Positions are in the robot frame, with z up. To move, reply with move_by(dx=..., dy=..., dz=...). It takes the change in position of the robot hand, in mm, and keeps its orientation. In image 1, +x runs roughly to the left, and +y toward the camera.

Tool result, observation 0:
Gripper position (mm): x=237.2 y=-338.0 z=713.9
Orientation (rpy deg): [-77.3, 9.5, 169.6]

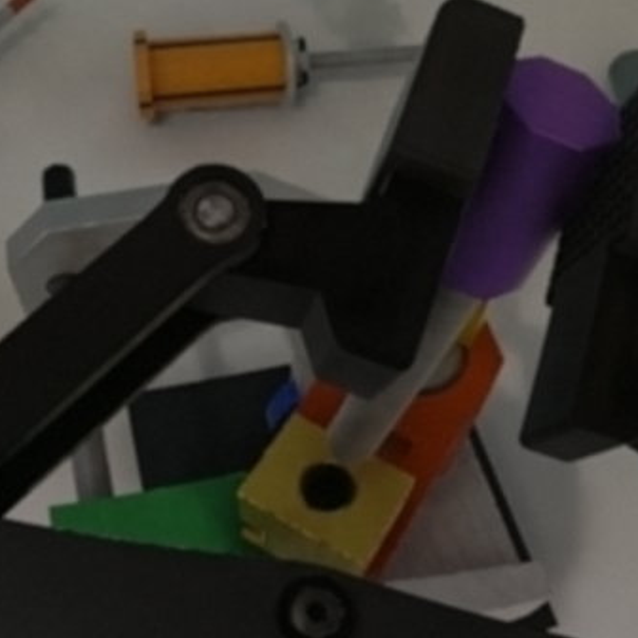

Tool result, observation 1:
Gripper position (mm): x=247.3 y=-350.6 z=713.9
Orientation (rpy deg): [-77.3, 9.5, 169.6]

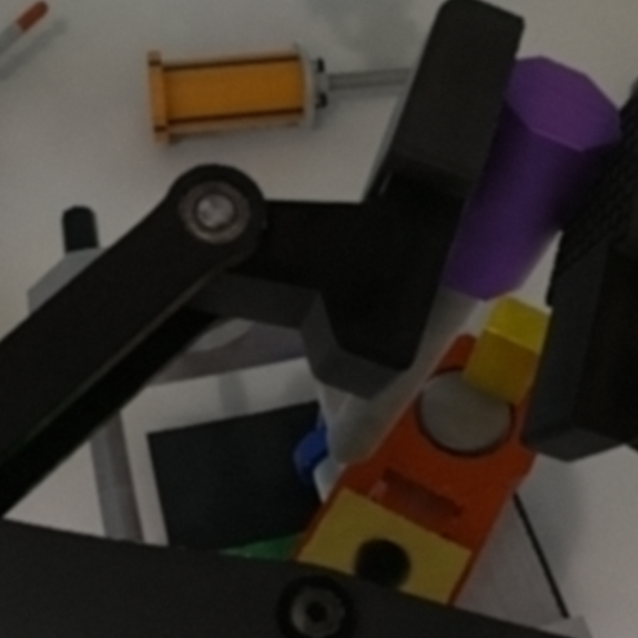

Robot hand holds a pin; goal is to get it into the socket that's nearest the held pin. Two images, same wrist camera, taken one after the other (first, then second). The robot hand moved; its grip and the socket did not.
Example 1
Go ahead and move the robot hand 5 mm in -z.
move_by(dx=0.0, dy=0.0, dz=-5.0)
